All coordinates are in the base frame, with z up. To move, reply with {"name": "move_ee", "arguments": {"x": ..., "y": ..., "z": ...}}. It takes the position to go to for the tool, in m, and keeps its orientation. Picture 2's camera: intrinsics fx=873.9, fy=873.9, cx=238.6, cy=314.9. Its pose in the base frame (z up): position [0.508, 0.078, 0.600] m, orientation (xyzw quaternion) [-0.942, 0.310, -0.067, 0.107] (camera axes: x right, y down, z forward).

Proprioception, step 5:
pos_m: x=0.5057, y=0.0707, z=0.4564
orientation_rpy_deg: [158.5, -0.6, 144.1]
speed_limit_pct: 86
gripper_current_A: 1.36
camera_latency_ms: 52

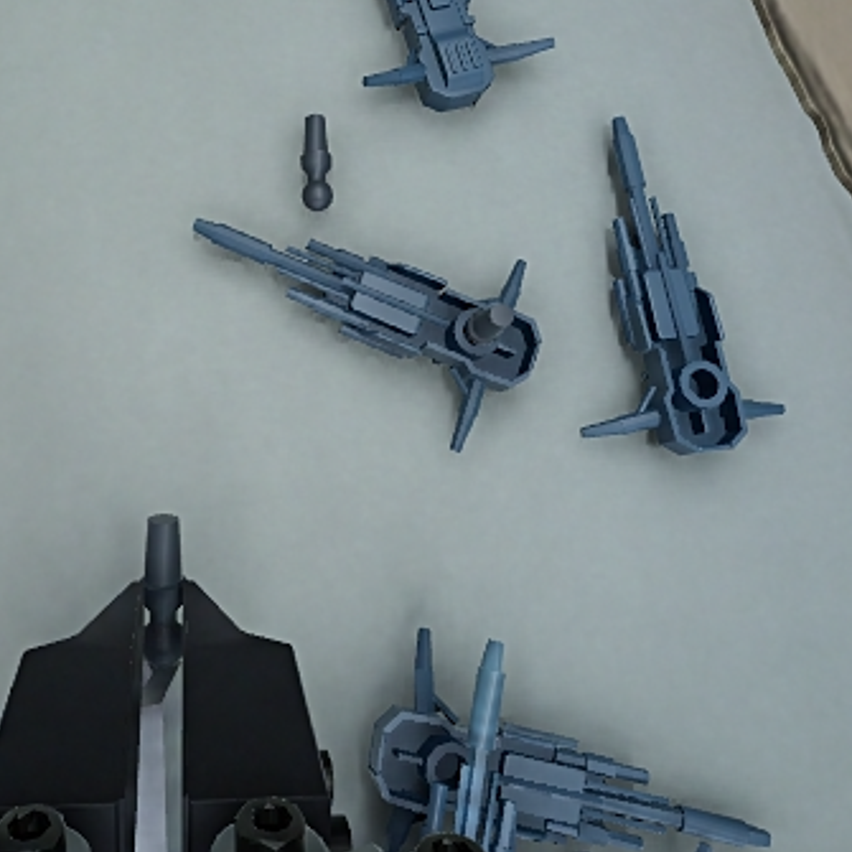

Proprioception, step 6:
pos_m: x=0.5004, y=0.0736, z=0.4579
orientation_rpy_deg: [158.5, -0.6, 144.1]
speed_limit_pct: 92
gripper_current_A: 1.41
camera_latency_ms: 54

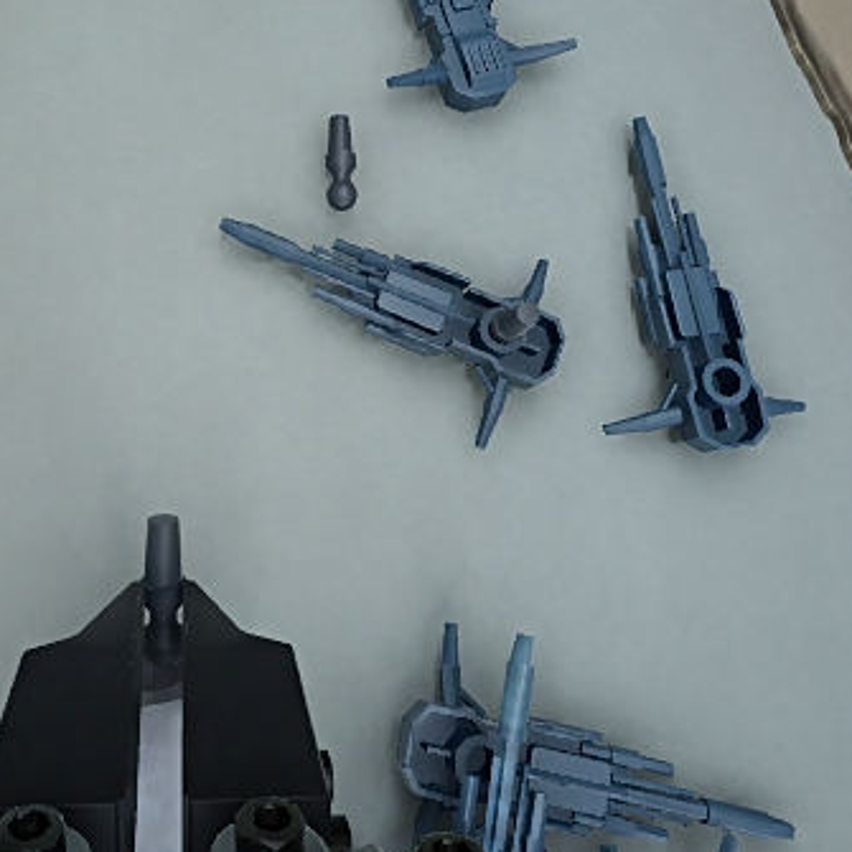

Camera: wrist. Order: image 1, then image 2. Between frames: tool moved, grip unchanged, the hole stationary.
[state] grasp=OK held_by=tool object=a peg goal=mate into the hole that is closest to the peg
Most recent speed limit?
92%

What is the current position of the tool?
x=0.5004, y=0.0736, z=0.4579

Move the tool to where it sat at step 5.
{"name": "move_ee", "arguments": {"x": 0.5057, "y": 0.0707, "z": 0.4564}}
